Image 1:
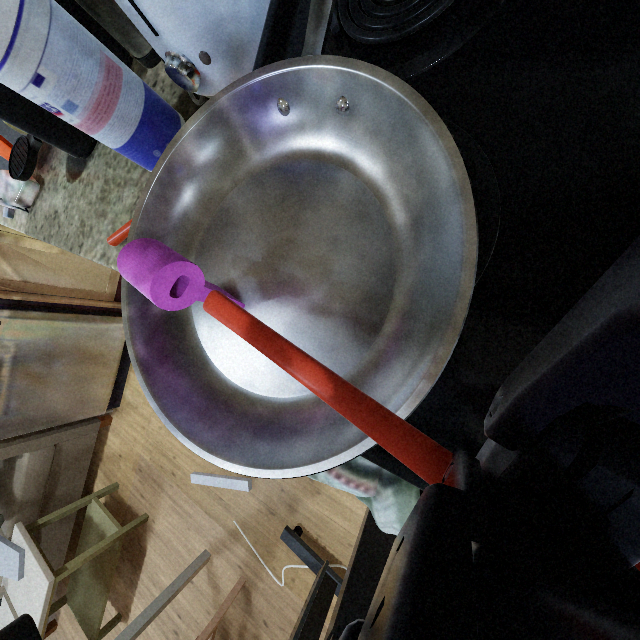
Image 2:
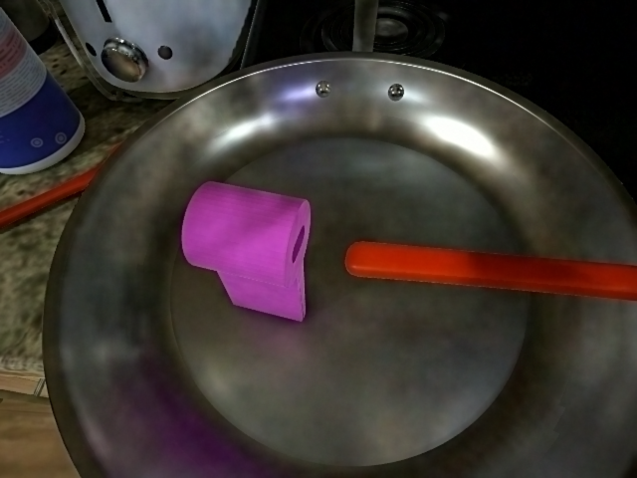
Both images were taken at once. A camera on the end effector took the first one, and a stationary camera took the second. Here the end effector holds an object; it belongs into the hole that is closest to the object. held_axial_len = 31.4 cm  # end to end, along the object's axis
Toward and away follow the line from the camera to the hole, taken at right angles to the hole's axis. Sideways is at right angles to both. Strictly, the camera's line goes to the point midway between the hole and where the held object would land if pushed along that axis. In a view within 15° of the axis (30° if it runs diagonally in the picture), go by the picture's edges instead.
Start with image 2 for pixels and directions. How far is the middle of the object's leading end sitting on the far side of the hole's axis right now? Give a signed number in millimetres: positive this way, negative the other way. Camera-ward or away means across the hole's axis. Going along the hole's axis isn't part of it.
8.1
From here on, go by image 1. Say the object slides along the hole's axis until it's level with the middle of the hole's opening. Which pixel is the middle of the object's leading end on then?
(191, 285)
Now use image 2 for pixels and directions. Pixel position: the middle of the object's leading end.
(346, 257)
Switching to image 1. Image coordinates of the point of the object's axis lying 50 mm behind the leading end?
(250, 328)
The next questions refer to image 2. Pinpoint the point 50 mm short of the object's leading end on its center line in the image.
(466, 267)
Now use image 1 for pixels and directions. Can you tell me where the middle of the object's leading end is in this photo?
(208, 298)
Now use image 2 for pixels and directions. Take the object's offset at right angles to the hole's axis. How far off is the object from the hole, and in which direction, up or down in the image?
1.3 mm down
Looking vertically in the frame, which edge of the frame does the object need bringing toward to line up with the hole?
The top edge
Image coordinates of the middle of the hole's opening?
(298, 243)
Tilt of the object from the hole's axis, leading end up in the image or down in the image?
down
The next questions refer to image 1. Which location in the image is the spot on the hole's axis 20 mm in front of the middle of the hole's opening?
(196, 299)
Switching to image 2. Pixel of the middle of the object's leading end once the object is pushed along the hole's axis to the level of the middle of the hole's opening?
(301, 247)
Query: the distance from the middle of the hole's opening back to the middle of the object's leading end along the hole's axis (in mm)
21.2 mm
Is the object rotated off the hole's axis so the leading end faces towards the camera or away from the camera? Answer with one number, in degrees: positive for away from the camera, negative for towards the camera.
7
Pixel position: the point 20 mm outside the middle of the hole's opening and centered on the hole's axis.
(343, 253)
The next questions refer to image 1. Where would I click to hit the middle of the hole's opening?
(179, 286)
